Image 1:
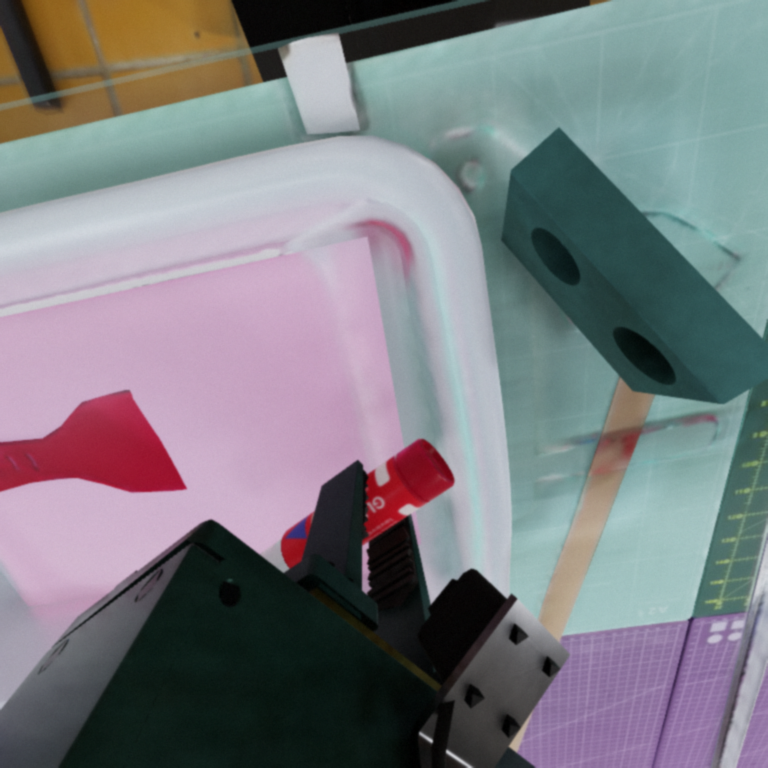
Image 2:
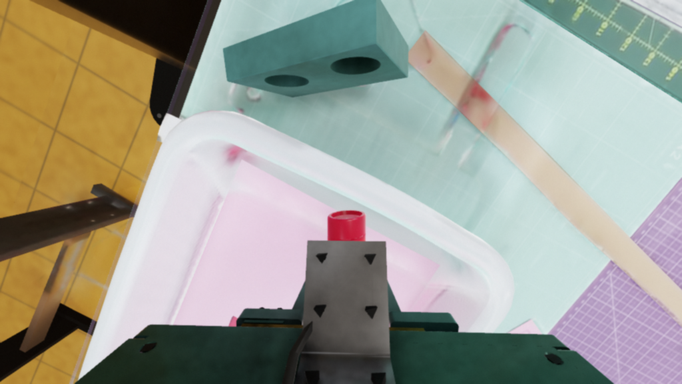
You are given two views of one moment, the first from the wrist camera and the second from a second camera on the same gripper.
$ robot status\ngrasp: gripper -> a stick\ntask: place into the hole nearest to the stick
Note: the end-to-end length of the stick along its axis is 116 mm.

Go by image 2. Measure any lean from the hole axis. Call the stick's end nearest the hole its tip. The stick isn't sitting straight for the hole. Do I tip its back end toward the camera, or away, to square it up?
Away
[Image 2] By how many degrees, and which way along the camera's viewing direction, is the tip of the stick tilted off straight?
4° away from the camera
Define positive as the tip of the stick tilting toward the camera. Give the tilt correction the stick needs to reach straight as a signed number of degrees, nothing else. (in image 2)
4
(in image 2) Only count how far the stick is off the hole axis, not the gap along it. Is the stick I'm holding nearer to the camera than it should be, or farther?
It's farther than it should be.
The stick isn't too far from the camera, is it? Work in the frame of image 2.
Yes, it is.
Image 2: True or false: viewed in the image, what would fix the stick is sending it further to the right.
True
